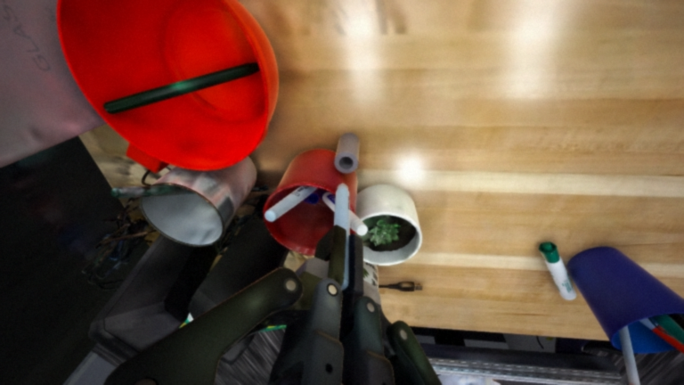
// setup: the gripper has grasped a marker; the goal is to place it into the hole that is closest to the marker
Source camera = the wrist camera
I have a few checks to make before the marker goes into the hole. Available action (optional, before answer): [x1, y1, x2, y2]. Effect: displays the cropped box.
[310, 120, 410, 220]
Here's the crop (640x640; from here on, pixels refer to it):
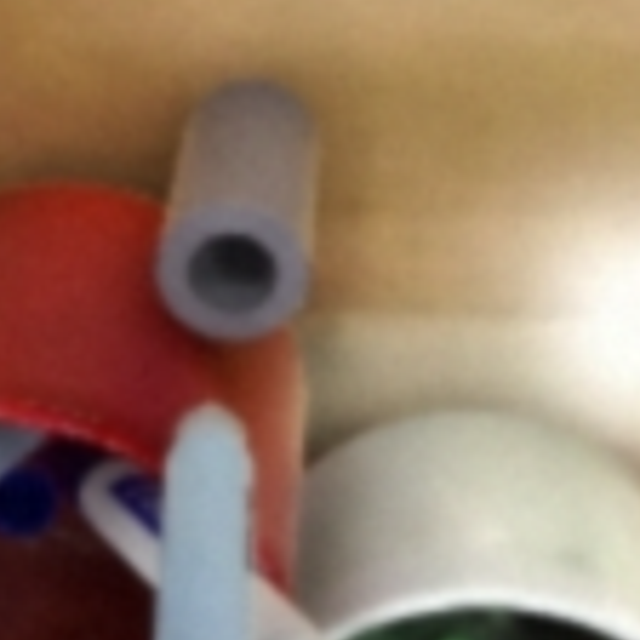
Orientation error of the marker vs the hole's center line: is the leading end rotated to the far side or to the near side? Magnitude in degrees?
3° to the far side
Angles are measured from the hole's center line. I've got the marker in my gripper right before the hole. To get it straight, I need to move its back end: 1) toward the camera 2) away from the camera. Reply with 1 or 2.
2
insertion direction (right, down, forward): [0.08, -0.57, 0.82]
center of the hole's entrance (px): (232, 274)
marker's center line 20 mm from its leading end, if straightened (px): (196, 498)
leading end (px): (210, 405)
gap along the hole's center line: 35 mm
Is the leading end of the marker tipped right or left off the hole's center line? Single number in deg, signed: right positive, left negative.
-4
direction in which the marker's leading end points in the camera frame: [0.01, -0.53, 0.85]
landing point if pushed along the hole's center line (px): (230, 274)
